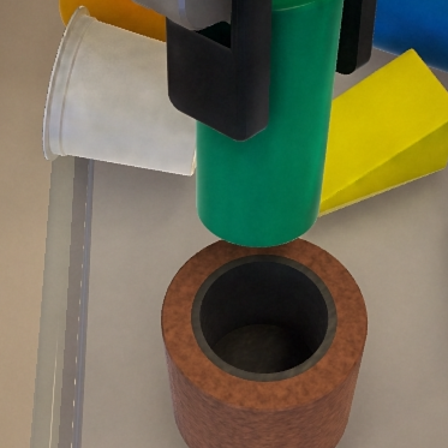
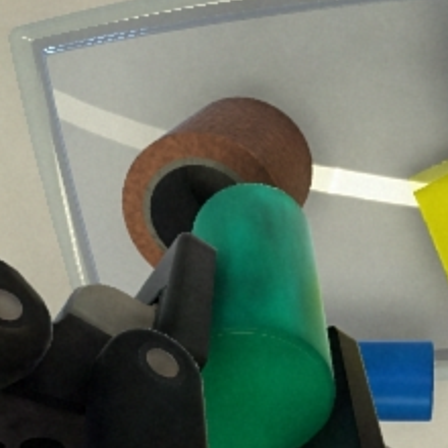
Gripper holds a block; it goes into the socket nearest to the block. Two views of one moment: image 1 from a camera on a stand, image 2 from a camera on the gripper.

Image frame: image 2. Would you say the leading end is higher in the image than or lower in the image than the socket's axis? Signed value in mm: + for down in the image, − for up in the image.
-3.7

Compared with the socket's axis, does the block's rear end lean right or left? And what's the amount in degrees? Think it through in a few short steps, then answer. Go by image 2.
Leading end at (252, 237)
50 mm back along its center line: (250, 362)
If it were straight, that would be at (180, 356)
The difference has a component of 68.7 px right
At about 5.65 px/mm, that's 68.7 / 5.65 = 12.2 mm
Its rear end leans asin(12.2 / 50) = 14° that way, so its leading end points left
=> Right, 14 deg
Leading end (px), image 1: (257, 208)
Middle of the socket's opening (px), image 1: (263, 315)
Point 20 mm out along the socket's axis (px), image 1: (265, 269)
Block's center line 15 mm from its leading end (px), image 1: (260, 157)
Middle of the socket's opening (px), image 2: (200, 216)
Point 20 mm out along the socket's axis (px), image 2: (174, 247)
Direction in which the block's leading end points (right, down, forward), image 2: [0.01, -0.40, 0.91]
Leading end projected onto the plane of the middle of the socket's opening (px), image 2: (267, 211)
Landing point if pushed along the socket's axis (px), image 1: (256, 248)
